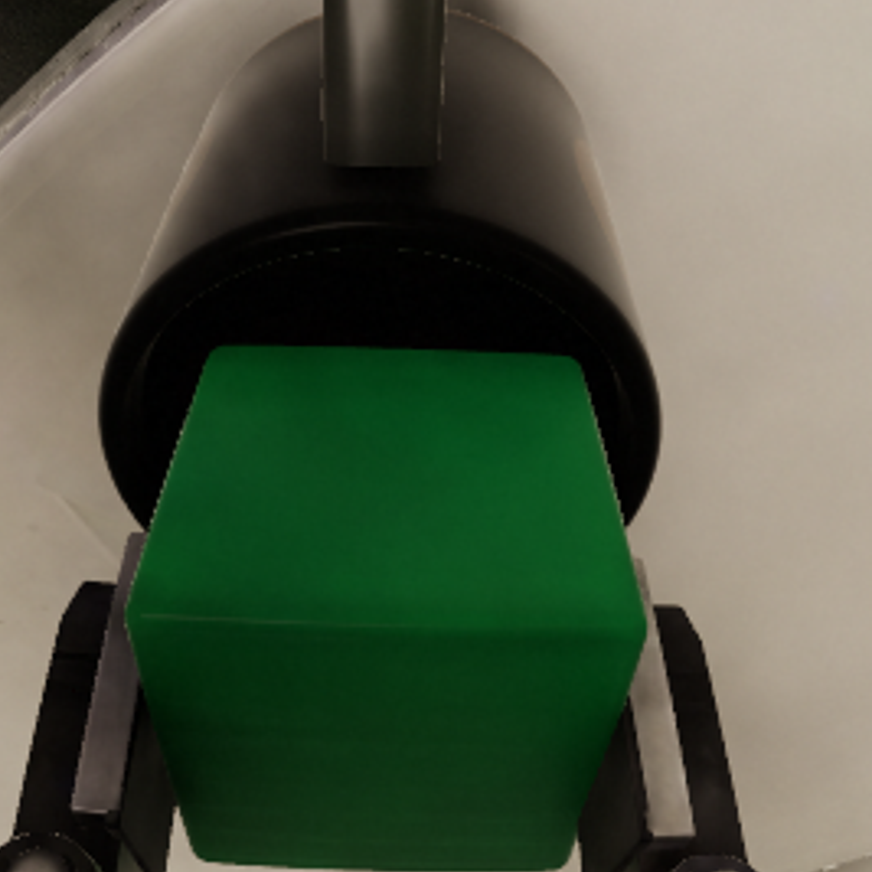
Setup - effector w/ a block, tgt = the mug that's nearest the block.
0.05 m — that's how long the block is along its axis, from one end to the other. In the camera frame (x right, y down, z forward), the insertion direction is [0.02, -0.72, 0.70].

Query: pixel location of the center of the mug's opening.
[376, 472]

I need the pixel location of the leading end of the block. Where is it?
[390, 488]

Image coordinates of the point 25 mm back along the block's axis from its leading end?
[387, 612]

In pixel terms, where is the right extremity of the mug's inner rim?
[629, 486]

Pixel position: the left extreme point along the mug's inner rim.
[124, 459]

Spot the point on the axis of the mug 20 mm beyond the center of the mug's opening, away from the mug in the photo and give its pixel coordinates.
[369, 576]

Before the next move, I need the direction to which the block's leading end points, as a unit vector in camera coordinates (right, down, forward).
[0.00, -0.63, 0.78]

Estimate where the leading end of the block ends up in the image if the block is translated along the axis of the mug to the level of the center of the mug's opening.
[391, 471]

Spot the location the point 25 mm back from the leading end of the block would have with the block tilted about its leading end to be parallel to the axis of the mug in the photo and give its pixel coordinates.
[384, 627]

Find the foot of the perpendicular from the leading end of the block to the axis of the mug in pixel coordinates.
[375, 489]

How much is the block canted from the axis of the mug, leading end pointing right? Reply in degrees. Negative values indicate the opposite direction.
-1

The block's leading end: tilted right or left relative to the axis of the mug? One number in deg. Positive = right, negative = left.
-1

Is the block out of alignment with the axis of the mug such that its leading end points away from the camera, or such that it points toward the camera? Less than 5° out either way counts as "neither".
Away

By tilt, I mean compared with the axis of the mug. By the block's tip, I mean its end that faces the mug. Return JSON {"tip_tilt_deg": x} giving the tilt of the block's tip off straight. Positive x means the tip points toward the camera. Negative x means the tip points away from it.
{"tip_tilt_deg": -7}

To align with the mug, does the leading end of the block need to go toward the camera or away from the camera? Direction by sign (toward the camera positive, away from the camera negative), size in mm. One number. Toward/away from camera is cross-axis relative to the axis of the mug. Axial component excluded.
-0.4

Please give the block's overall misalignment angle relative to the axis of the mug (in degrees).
7
